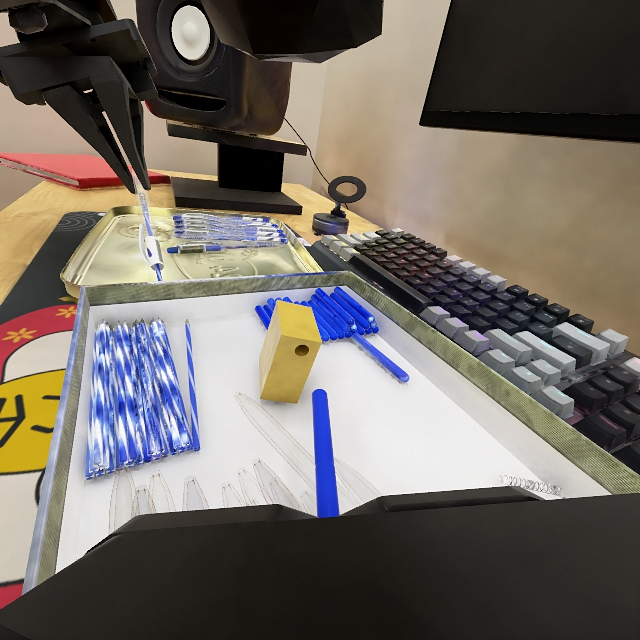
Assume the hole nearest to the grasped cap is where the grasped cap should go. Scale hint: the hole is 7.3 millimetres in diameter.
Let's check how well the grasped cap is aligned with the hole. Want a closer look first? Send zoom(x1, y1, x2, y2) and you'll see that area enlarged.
zoom(230, 290, 390, 450)
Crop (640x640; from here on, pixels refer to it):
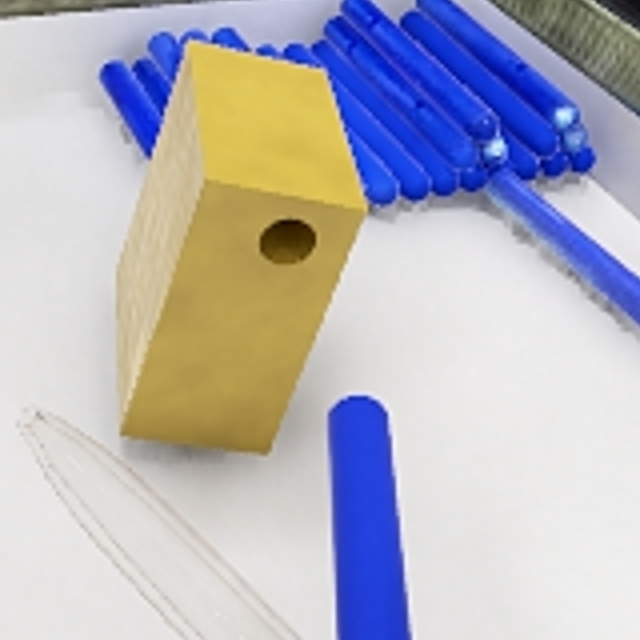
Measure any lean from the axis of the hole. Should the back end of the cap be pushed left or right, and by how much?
Right, 7°
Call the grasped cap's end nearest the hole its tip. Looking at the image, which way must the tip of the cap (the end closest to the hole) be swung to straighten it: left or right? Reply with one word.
left
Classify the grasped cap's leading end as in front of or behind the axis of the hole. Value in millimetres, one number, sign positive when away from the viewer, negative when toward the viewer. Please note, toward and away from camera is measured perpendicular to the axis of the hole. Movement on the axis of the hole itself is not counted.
-1.7
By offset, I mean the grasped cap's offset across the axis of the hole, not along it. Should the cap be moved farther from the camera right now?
Yes
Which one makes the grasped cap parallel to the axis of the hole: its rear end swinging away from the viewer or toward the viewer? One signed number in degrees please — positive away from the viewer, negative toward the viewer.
1
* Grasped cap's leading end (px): (357, 416)
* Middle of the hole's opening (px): (287, 242)
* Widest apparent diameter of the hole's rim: 58 px
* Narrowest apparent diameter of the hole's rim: 46 px
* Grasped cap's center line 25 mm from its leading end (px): (372, 616)
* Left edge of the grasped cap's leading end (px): (326, 421)
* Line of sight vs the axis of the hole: 37 deg
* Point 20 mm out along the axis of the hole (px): (309, 344)
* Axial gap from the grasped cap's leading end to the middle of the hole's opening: 34.6 mm
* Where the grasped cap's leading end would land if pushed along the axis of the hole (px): (311, 225)
